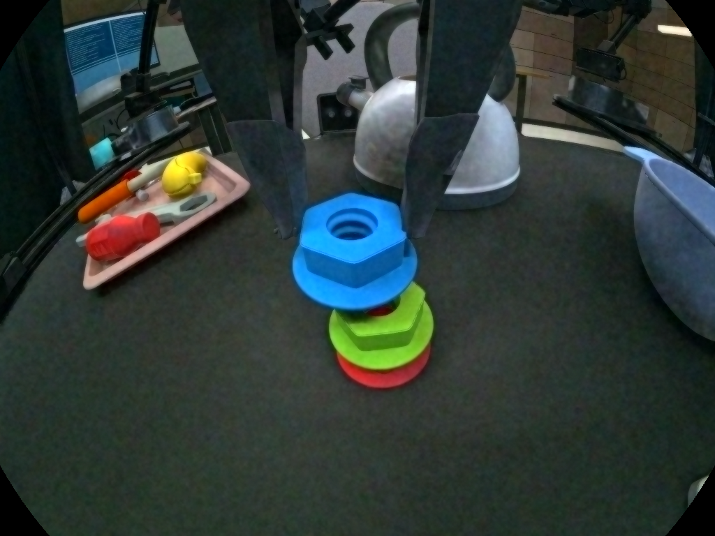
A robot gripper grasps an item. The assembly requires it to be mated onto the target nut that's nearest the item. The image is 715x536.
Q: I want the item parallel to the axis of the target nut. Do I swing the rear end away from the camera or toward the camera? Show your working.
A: Leading end at (354, 260)
10 mm back along its center line: (352, 232)
If it were straight, that would be at (349, 231)
The difference has a component of 1.5 px toward the camera
At about 2.33 px/mm, that's 1.5 / 2.33 = 0.6 mm
Its rear end leans asin(0.6 / 10) = 3° that way, so its leading end points away from the camera
Answer: Away
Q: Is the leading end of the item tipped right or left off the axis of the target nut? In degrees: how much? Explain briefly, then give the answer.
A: Leading end at (354, 260)
10 mm back along its center line: (352, 232)
If it were straight, that would be at (349, 231)
The difference has a component of 2.7 px right
At about 3.97 px/mm, that's 2.7 / 3.97 = 0.7 mm
Its rear end leans asin(0.7 / 10) = 4° that way, so its leading end points left
Answer: Left, 4 degrees
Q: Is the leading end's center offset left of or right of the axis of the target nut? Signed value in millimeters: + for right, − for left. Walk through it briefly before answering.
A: Leading end at (354, 260), target nut at (378, 298)
Gap along the axis ≈ 11.6 mm
Pushed straight on, it lands at (359, 288)
Its miss has a component of 18.3 px left
Scale that way ≈ 3.35 px/mm
Offset = 18.3 / 3.35 = 5.5 mm
Answer: -5.5
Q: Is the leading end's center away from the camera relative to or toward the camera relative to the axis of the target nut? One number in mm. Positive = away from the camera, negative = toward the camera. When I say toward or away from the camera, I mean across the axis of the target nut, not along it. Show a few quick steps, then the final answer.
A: Leading end at (354, 260), target nut at (378, 298)
Gap along the axis ≈ 11.6 mm
Pushed straight on, it lands at (359, 288)
Its miss has a component of 12.3 px away from the camera
Scale that way ≈ 2.52 px/mm
Offset = 12.3 / 2.52 = 4.9 mm
Answer: +4.9
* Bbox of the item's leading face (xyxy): [293, 222, 416, 311]
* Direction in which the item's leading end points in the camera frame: [0.04, 0.68, 0.73]
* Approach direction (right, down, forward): [0.11, 0.72, 0.69]
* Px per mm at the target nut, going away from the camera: 2.6
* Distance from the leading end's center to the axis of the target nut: 7.3 mm
